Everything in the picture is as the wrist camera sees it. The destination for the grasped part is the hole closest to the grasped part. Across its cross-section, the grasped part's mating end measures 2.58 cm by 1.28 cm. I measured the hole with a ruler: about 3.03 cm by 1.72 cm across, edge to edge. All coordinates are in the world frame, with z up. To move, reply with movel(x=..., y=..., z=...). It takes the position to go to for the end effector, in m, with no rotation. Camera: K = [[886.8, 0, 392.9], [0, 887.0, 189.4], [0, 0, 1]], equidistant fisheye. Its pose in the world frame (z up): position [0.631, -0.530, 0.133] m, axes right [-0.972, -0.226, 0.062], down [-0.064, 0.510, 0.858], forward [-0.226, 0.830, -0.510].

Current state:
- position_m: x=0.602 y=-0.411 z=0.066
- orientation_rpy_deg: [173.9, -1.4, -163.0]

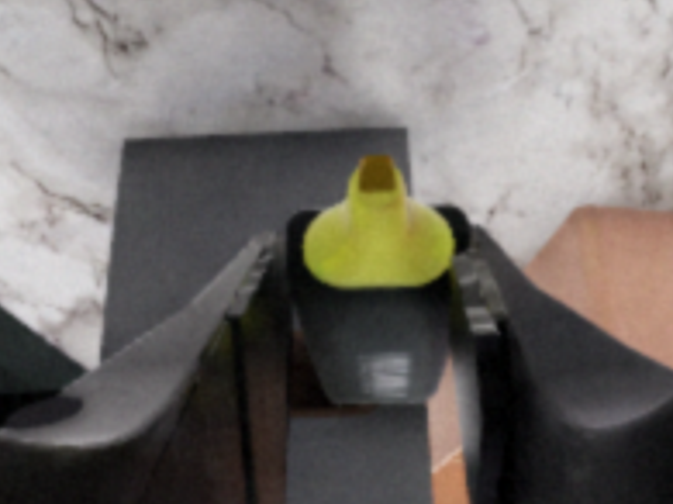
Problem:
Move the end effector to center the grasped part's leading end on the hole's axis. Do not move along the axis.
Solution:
movel(x=0.620, y=-0.407, z=0.064)
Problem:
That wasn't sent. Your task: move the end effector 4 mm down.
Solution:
movel(x=0.602, y=-0.411, z=0.062)
